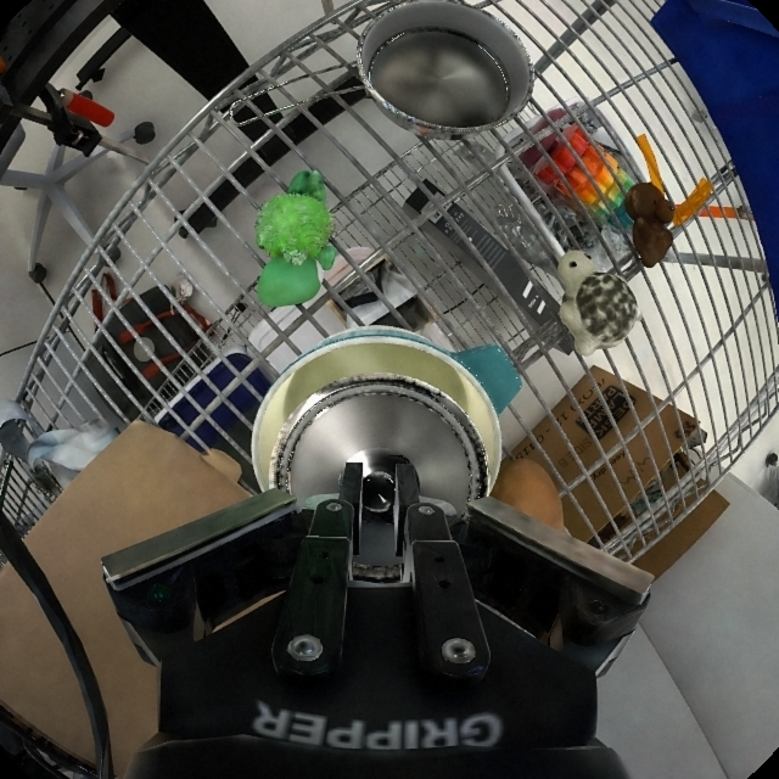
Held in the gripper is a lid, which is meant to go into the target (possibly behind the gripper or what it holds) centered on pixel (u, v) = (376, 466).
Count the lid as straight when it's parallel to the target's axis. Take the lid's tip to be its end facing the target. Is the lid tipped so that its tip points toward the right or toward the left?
Its tip points toward the right.

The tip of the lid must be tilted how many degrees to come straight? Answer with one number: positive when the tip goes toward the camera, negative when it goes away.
+19°

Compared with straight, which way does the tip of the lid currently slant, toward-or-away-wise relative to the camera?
Away from the camera
